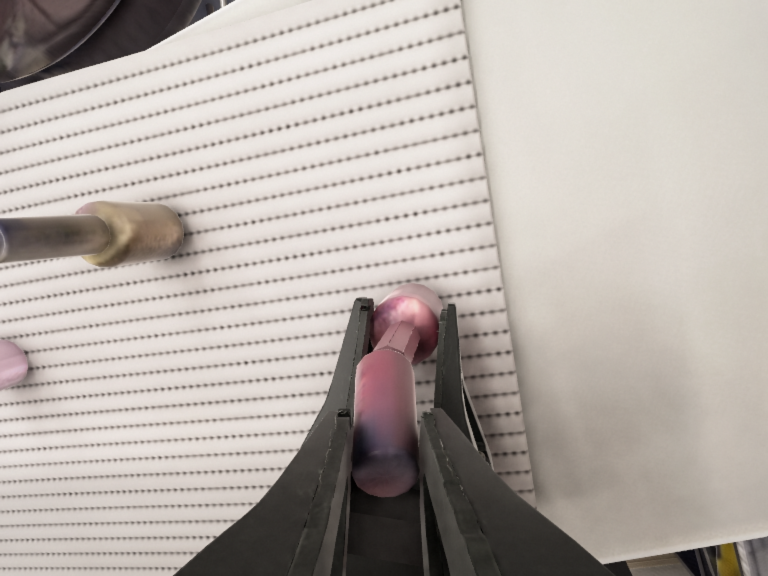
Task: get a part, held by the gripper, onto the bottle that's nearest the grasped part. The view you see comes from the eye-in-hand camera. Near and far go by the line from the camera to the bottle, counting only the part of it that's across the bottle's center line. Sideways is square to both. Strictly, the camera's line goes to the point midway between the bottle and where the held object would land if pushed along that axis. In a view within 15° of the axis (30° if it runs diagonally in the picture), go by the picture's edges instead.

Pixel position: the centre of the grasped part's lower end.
(384, 372)
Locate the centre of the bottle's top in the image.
(388, 366)
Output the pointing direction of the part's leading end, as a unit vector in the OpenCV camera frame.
[0.00, -0.47, 0.88]
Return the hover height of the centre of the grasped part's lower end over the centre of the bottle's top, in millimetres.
5.3 mm
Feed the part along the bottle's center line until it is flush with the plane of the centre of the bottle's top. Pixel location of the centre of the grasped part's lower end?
(387, 365)
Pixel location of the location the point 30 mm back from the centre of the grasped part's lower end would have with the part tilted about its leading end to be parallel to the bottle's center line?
(359, 424)
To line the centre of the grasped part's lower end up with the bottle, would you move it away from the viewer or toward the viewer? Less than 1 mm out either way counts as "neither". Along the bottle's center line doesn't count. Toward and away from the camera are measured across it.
neither
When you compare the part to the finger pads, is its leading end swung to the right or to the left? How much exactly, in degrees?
Right, 0.1°
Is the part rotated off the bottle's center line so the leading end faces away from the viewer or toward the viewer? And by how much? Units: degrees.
Toward, 12.7°
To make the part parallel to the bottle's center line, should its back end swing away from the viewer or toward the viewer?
Toward
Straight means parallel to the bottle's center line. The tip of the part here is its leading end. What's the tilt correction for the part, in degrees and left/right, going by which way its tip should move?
16.4° right
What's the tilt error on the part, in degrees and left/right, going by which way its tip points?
16.4° left
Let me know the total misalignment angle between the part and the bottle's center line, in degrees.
20.6°
